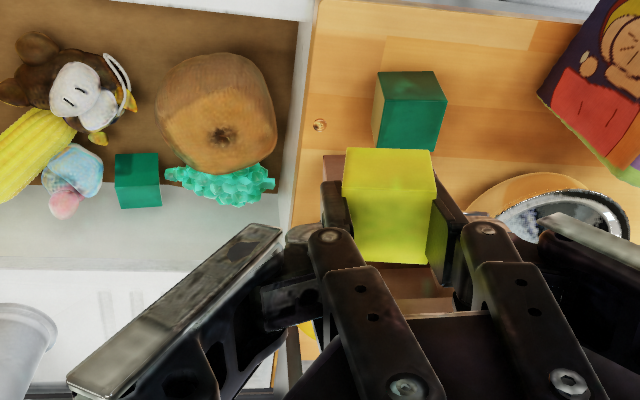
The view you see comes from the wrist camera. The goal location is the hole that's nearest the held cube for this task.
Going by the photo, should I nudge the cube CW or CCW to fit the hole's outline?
Nudge it 9° CCW.
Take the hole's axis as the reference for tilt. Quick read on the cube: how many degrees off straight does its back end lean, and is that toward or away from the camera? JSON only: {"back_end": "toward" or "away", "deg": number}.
{"back_end": "away", "deg": 2}
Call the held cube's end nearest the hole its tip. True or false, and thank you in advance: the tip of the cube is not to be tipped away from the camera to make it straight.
False
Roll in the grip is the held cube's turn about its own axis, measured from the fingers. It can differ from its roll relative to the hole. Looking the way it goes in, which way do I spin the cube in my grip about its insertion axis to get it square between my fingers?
Counterclockwise
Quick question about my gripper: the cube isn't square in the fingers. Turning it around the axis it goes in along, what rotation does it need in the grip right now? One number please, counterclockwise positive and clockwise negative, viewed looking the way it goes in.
9°
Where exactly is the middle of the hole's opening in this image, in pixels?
(402, 266)
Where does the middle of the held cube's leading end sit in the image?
(383, 237)
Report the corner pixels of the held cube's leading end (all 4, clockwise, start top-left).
(345, 213), (421, 217), (427, 265), (340, 260)
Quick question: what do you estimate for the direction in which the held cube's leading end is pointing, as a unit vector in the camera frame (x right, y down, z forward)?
[0.02, 0.84, 0.54]
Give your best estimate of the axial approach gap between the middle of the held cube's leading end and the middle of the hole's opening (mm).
13 mm
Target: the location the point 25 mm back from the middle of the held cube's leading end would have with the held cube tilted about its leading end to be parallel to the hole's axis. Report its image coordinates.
(389, 180)
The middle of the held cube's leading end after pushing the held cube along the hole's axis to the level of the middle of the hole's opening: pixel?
(380, 264)
